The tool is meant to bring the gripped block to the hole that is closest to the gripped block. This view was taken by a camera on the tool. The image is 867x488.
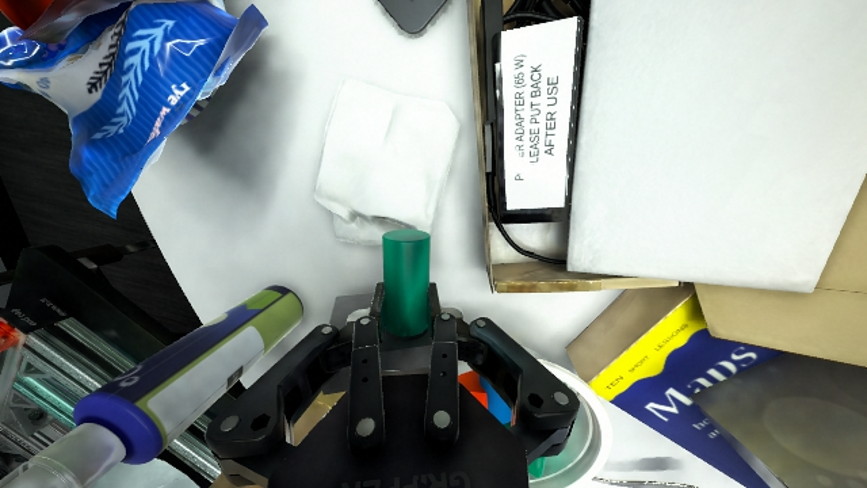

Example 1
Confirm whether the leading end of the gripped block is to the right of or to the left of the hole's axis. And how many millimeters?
0 mm

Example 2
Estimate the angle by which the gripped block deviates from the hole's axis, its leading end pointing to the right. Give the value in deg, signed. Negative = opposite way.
0
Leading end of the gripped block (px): (407, 323)
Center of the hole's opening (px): (406, 326)
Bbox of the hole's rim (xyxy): [384, 314, 429, 341]
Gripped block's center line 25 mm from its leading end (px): (406, 292)
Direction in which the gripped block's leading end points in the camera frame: [-0.02, 0.96, 0.29]
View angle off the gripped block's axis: 56°
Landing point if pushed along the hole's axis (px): (407, 326)
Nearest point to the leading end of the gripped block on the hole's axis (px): (406, 323)
